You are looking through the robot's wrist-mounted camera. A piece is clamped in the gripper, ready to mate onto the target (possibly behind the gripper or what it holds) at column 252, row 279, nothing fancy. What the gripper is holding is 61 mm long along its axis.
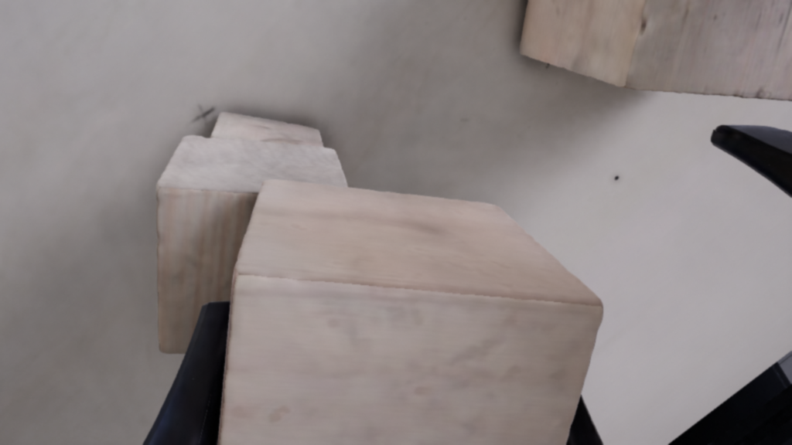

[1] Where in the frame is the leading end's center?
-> (366, 298)
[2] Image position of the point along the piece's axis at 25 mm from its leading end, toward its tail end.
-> (377, 345)
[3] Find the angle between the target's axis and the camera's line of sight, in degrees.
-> 28.4
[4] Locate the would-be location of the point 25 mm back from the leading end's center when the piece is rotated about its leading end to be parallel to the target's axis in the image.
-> (382, 353)
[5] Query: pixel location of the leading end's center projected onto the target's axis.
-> (252, 292)
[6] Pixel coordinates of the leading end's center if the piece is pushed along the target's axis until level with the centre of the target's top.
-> (363, 286)
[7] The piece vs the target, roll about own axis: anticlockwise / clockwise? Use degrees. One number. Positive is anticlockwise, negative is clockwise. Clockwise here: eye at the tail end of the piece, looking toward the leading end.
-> -1.6
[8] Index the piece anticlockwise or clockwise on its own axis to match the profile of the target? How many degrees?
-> 1.6° anticlockwise
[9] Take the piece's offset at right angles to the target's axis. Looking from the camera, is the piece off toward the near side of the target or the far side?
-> Far side
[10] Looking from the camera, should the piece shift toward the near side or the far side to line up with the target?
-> Near side
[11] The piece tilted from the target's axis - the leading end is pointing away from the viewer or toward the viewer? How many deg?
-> 5.5° away
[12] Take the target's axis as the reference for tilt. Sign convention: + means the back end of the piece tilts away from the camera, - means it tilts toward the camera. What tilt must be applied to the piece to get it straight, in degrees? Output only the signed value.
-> +5.5
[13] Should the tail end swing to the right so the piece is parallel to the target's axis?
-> yes
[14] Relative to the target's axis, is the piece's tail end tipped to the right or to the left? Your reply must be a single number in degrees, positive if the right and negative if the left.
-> -2.5
